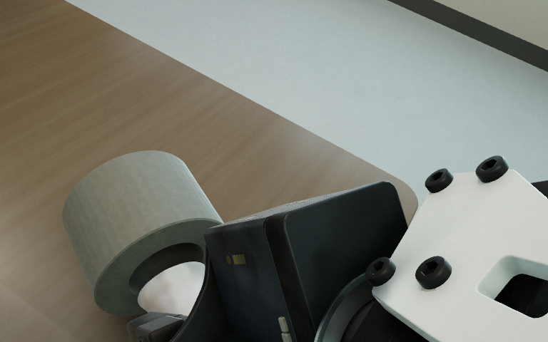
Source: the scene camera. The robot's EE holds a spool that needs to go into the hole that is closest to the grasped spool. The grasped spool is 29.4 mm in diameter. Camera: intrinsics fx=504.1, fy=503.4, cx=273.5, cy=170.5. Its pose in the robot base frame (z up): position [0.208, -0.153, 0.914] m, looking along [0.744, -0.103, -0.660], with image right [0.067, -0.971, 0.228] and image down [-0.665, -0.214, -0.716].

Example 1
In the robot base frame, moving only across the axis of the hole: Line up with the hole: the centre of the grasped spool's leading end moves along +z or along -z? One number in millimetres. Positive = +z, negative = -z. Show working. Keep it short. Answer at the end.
Move right ≈ 0.8 mm, along [0.56, -0.76, 0.34]
Move farther from the camera ≈ -1.6 mm, along [0.20, -0.27, -0.94]
z: 0.8 × 0.34 + -1.6 × -0.94 = 1.8 mm
Answer: +1.8
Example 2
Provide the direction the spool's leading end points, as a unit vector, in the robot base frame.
[0.80, 0.59, 0.06]
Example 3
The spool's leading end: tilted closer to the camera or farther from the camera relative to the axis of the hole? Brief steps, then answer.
If it were straight, the spool would be seen about 62° from end-on
It's seen about 65° from end-on
Its back end leans 65 - 62 = 3° farther from the camera, so its leading end points closer to the camera
Answer: closer
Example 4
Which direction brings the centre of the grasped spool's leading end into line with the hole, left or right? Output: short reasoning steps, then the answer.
Leading end at (172, 284), hole at (167, 270)
Gap along the axis ≈ 5.9 mm
Pushed straight in, it lands at (166, 272)
Its miss has a component of 2.2 px left
Scale that way ≈ 2.56 px/mm
Offset = 2.2 / 2.56 = 0.9 mm
Answer: right
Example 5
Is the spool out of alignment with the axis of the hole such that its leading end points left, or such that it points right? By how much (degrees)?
1 degree right
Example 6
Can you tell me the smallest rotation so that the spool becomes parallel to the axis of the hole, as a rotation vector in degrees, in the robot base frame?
[-2, 3, 0]
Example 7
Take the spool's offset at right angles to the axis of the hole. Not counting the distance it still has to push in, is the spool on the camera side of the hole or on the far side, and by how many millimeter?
On the far side, 1.6 mm.
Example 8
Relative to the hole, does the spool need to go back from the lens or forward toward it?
Forward toward the lens, 1.6 mm.
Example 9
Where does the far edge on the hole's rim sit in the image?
(176, 286)
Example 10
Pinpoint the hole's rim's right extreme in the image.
(203, 250)
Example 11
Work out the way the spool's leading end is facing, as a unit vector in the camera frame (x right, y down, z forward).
[-0.51, -0.70, 0.49]
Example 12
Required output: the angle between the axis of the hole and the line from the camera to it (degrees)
60
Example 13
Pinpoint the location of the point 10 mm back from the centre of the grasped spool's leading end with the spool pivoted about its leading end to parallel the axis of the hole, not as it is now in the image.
(183, 304)
